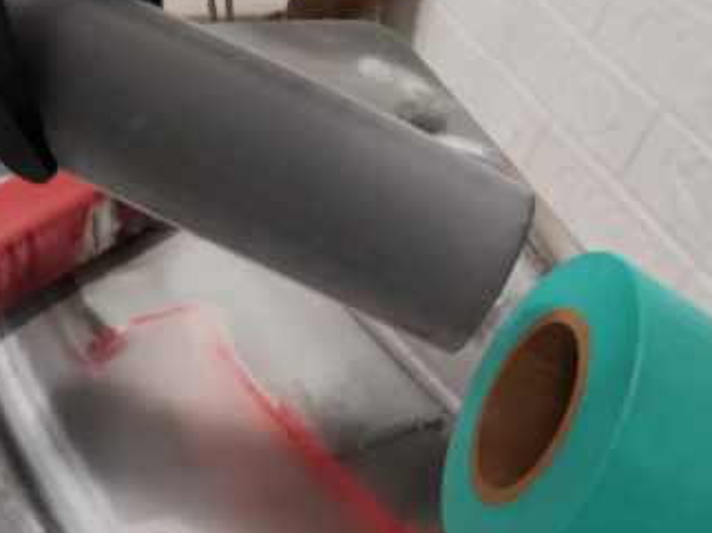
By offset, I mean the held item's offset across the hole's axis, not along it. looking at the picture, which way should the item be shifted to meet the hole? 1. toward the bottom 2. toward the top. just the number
1

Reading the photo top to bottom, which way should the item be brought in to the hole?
Toward the bottom

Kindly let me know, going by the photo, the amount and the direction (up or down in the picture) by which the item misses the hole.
Up, 13.9 mm

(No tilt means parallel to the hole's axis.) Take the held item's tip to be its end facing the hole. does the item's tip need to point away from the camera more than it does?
yes

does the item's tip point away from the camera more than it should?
no
